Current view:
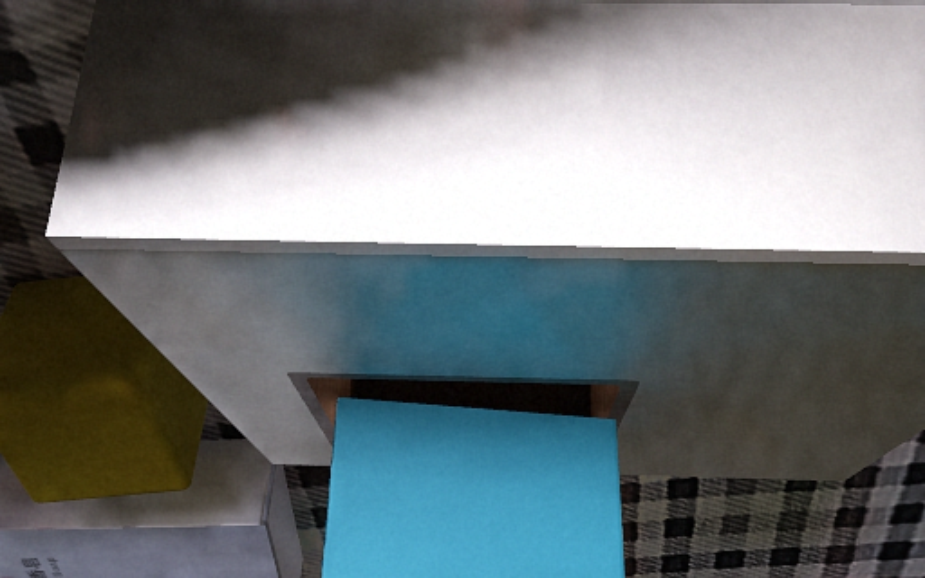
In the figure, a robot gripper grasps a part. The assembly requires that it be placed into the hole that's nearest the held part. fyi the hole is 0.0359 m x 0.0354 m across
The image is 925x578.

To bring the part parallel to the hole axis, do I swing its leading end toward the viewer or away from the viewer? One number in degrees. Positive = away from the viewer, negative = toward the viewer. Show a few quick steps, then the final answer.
If it were straight, the part would be seen about 77° from end-on
It's seen about 70° from end-on
Its rear end leans 77 - 70 = 7° toward the viewer, so its leading end points away from the viewer
Final answer: -7

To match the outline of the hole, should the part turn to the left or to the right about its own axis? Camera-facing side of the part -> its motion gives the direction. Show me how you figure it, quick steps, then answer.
Across its leading end, its midline runs from [333, 445] to [587, 462]
Matched to the hole, that would run from [335, 451] to [590, 456]
So it's rolled about 8° to the right
Final answer: left

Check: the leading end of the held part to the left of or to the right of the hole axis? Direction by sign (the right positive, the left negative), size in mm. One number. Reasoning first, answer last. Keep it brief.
Leading end at [461, 453], hole at [465, 421]
Gap along the axis ≈ 4.2 mm
Pushed straight in, it lands at [463, 421]
Its miss has a component of 2.3 px to the left
Scale that way ≈ 7.83 px/mm
Offset = 2.3 / 7.83 = 0.3 mm
Final answer: -0.3

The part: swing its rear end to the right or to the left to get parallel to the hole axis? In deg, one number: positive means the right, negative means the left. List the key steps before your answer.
Leading end at [461, 453]
10 mm back along its center line: [458, 532]
If it were straight, that would be at [458, 534]
The difference has a component of 0.2 px to the right
At about 8.2 px/mm, that's 0.2 / 8.2 = 0.0 mm
Its rear end leans asin(0.0 / 10) = 0° that way
Final answer: 0

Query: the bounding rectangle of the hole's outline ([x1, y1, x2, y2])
[300, 376, 620, 456]

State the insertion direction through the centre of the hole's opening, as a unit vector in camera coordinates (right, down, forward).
[0.04, -0.93, 0.37]
